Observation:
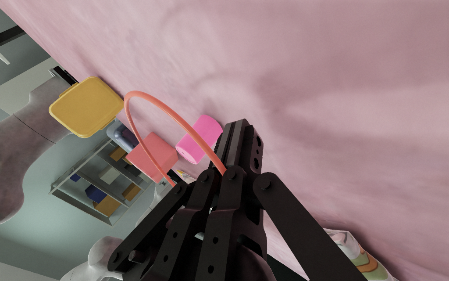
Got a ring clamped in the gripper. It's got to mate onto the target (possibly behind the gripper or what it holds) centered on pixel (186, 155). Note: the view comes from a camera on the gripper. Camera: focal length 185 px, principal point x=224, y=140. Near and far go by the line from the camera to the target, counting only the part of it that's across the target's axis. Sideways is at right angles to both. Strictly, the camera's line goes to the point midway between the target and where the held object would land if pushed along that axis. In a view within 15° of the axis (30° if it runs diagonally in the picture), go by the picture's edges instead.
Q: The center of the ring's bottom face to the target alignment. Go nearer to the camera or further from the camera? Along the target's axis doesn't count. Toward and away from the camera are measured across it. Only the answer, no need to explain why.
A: Further
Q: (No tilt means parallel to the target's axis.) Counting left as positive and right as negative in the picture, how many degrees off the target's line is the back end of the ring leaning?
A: 10°
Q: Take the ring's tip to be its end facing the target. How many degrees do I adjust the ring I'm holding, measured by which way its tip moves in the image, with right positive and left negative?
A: -10°
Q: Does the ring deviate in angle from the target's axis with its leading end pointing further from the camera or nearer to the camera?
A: Further
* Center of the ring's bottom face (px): x=181, y=168
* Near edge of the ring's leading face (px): x=208, y=143
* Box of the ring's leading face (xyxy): [127, 89, 250, 231]
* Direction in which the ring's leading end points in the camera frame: [0.65, -0.57, 0.50]
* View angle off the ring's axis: 75 degrees
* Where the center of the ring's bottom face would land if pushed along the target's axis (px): x=192, y=155
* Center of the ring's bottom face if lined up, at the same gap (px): x=176, y=166
